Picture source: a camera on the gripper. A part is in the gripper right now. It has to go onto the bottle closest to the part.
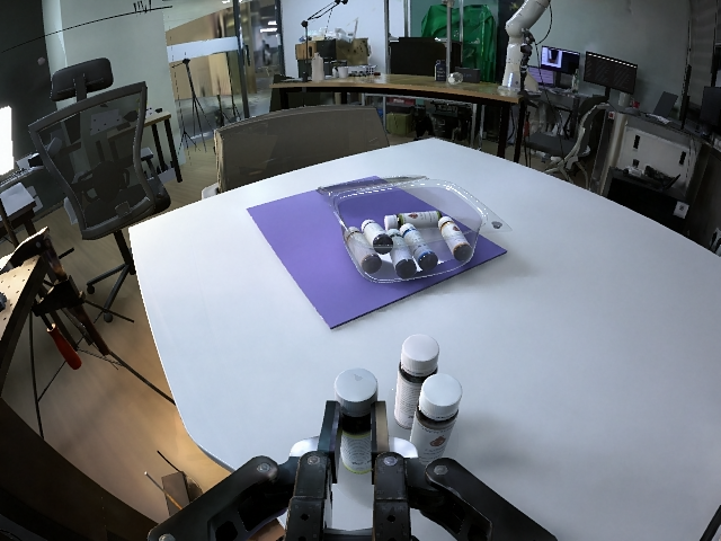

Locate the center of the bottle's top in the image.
x=356, y=405
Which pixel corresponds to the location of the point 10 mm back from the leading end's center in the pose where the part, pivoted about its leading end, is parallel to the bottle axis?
x=355, y=388
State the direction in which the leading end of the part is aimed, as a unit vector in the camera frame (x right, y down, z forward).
[0.01, 0.81, 0.58]
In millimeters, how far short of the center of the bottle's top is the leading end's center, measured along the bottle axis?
2.8 mm
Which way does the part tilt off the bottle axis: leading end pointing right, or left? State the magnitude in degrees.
left, 0.9°
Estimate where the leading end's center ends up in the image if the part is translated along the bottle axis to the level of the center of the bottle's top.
x=356, y=402
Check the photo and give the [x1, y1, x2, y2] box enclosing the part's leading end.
[335, 382, 377, 417]
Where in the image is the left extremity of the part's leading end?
x=335, y=400
